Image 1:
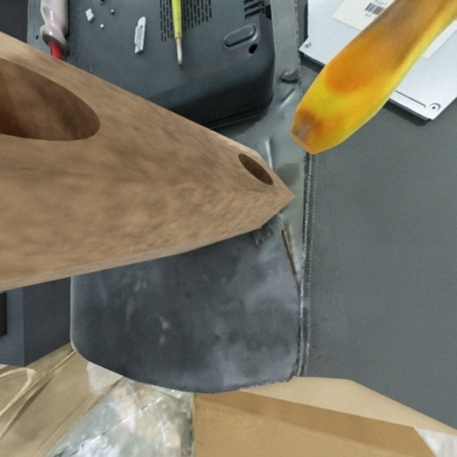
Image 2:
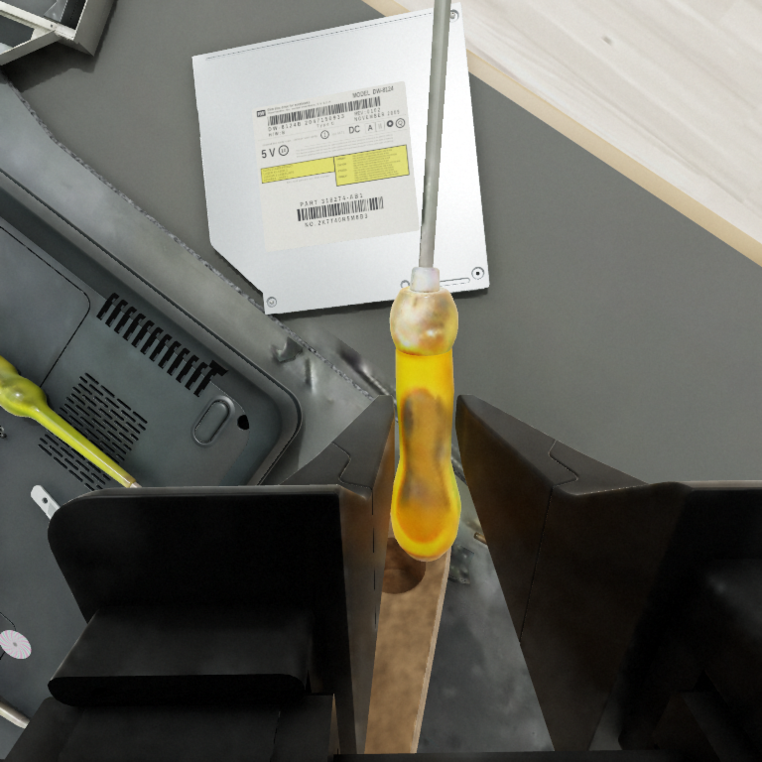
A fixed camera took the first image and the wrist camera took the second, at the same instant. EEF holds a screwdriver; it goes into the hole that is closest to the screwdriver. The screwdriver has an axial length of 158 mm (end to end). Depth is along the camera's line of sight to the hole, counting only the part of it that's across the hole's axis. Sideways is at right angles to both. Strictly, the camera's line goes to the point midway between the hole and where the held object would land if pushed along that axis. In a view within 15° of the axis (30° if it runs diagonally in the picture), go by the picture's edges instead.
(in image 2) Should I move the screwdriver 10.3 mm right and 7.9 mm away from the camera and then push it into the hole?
Not yet. That move goes the wrong way. Swing the screwdriver's rear end 8.4 degrees toward the camera, pivoting on its leading end. Move the screwdriver 10.3 mm left and 7.9 mm away from the camera. Then guide it straight in.
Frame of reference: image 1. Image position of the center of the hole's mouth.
[256, 168]
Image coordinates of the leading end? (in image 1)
[300, 143]
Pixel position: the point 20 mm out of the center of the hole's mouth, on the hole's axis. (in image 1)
[287, 129]
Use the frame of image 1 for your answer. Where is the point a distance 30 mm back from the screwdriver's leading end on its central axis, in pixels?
[396, 42]
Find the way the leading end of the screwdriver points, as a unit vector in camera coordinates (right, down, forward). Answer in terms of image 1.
[-0.61, 0.62, 0.50]
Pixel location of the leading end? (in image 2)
[424, 547]
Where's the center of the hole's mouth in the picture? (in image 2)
[393, 563]
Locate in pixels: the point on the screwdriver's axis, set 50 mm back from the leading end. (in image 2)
[427, 404]
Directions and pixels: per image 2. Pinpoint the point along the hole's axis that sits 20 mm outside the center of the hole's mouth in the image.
[393, 525]
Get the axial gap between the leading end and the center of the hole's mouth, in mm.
19.8 mm
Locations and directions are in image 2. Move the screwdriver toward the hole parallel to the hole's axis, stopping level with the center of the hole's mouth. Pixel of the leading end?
[423, 585]
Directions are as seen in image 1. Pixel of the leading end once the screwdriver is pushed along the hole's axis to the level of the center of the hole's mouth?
[264, 184]
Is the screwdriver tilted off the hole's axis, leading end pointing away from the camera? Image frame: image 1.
No
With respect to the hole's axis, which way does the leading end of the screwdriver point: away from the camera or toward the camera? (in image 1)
Toward
